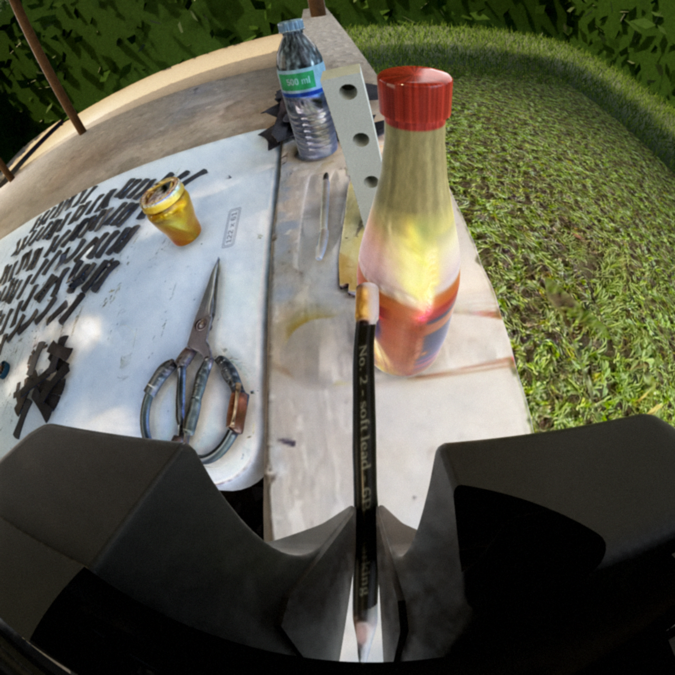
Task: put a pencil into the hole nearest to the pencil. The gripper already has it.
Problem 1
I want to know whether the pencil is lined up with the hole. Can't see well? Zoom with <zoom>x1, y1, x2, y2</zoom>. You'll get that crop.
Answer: <zoom>290, 60, 620, 390</zoom>
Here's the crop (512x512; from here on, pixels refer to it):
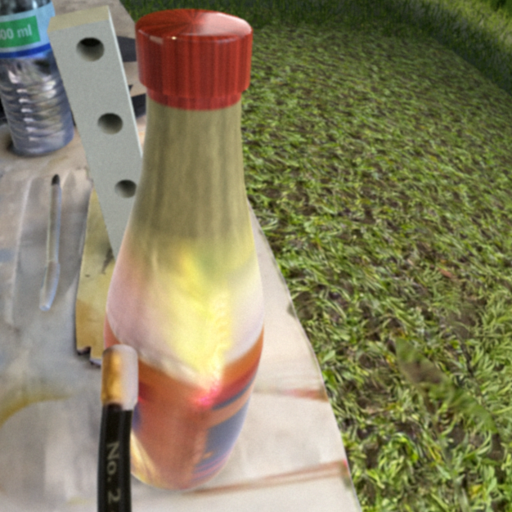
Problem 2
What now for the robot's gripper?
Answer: It's lined up and straight, so guide it straight in.
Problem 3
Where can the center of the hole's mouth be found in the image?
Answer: (110,123)
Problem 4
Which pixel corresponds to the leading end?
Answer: (119,354)
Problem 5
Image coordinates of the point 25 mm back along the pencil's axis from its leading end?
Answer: (120,419)
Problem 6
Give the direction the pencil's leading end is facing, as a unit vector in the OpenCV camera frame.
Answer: [0.03, -0.87, 0.50]
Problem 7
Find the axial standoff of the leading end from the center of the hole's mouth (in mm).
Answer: 159.6
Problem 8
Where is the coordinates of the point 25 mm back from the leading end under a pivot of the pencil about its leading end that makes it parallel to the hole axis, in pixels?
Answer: (120,420)
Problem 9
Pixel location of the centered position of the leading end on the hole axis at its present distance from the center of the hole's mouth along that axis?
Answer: (119,353)
